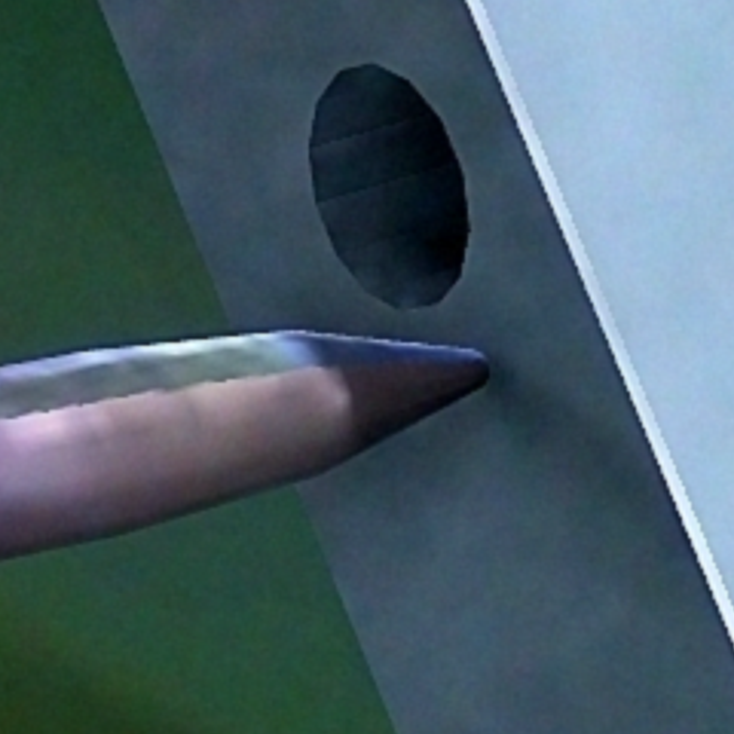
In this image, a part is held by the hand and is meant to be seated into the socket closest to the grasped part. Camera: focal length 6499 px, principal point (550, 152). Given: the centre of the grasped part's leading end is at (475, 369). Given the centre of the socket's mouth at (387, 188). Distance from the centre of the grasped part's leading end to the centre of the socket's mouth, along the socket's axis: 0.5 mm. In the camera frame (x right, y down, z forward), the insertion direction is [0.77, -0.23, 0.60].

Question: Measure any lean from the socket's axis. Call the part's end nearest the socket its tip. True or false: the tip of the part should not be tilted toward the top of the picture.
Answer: False
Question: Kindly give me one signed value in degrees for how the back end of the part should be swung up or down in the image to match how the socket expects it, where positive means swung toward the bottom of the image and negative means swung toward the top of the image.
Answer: +4.8°
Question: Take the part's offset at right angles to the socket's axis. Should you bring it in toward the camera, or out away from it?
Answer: Out away from it
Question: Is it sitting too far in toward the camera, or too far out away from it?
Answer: Too far in toward the camera
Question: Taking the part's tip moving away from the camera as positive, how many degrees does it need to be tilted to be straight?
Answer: -9.0°
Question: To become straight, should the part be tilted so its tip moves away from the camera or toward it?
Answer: It should be tilted so its tip moves toward the camera.
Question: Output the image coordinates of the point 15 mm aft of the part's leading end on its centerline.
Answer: (248, 414)
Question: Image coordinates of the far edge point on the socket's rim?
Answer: (318, 211)
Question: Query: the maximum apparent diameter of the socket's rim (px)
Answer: 255
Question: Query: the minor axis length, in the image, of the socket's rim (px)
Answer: 147
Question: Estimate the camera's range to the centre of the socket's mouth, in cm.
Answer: 31.4 cm
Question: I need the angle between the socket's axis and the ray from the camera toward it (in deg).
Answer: 54.6
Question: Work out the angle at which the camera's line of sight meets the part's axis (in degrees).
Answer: 45.4
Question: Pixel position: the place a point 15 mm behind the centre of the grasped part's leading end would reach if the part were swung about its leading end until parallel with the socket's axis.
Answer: (225, 449)
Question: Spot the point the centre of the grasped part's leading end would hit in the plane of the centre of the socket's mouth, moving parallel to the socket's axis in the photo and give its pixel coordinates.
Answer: (482, 367)
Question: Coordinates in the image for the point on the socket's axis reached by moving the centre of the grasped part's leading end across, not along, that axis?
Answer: (380, 190)
